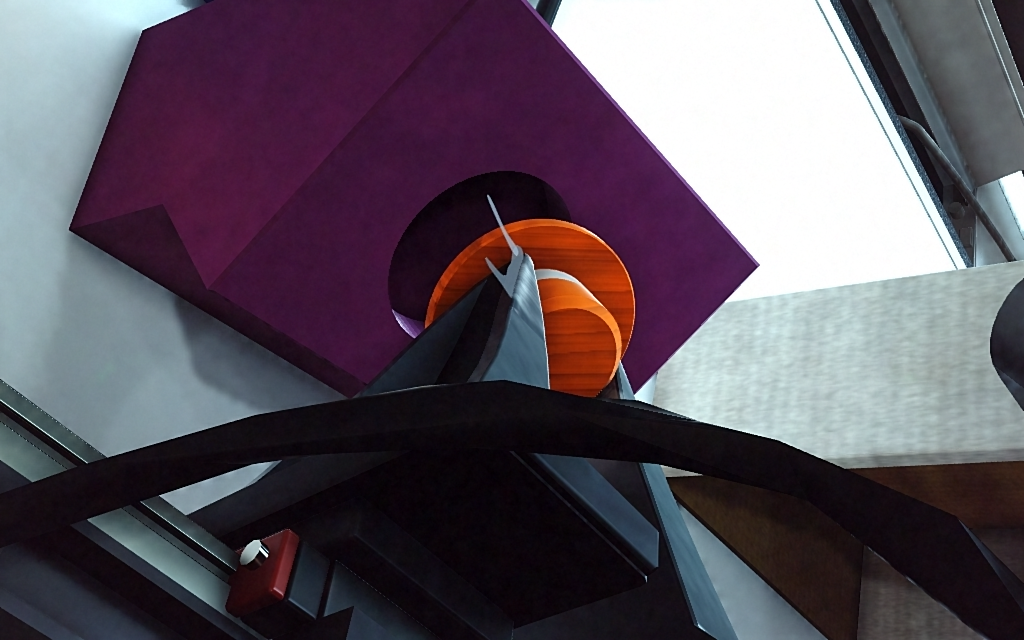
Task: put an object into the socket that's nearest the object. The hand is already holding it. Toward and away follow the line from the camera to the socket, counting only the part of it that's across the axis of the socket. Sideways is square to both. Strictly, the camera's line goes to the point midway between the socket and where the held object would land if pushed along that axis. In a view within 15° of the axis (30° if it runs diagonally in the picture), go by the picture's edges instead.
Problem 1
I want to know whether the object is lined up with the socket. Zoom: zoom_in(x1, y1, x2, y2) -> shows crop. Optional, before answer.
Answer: zoom_in(260, 20, 720, 480)
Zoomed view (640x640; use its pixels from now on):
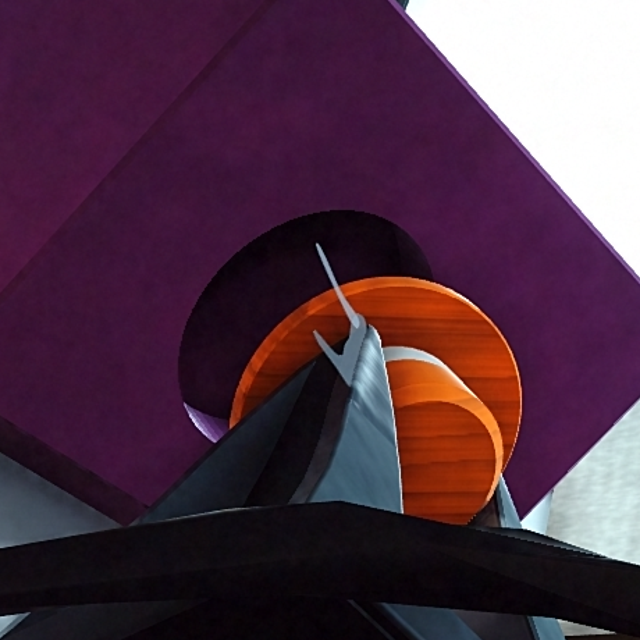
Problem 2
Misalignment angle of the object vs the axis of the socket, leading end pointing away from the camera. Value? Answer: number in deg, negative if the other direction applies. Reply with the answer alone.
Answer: 14
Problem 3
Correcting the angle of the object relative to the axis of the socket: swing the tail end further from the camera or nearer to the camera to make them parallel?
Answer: Further
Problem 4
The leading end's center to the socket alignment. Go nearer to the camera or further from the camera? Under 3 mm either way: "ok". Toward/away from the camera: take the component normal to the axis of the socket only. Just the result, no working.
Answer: ok
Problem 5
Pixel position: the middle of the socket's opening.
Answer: (311,339)
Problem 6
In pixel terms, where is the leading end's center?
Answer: (374,418)
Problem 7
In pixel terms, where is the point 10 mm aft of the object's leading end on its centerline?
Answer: (402,453)
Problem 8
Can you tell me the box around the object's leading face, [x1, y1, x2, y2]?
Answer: [229, 275, 512, 551]
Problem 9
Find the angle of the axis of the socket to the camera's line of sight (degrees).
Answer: 42
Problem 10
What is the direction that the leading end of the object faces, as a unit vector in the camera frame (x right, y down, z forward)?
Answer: [-0.31, -0.40, 0.86]
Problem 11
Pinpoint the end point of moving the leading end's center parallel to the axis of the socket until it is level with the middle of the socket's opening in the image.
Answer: (305,339)
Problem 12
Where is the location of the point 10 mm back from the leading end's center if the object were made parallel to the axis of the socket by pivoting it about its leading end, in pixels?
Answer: (414,464)
